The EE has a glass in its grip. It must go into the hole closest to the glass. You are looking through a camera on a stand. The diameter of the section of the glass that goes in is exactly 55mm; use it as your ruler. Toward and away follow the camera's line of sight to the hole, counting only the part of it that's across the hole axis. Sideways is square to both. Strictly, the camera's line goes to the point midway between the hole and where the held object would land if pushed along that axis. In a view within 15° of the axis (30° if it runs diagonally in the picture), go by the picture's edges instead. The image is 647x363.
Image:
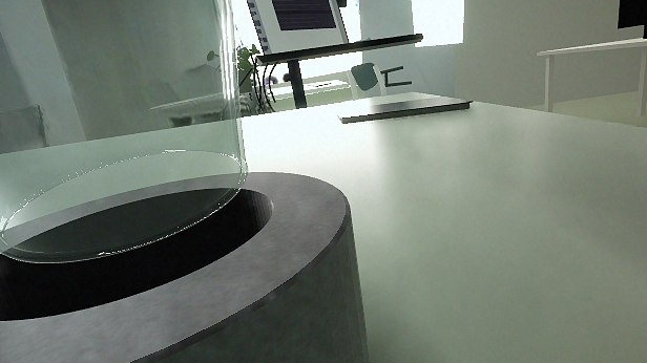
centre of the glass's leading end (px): [136, 192]
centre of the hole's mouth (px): [138, 232]
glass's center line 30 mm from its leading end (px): [83, 49]
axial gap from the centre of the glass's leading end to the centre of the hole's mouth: 8.0 mm
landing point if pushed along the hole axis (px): [146, 225]

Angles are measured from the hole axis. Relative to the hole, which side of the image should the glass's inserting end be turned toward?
Left

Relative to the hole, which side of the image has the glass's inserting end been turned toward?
Right

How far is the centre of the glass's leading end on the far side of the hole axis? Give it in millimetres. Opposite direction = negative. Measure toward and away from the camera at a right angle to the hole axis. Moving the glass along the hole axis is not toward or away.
+2.9

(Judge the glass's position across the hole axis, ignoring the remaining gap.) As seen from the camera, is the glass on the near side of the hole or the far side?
far

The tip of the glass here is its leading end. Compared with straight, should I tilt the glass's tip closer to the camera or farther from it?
Closer to the camera.
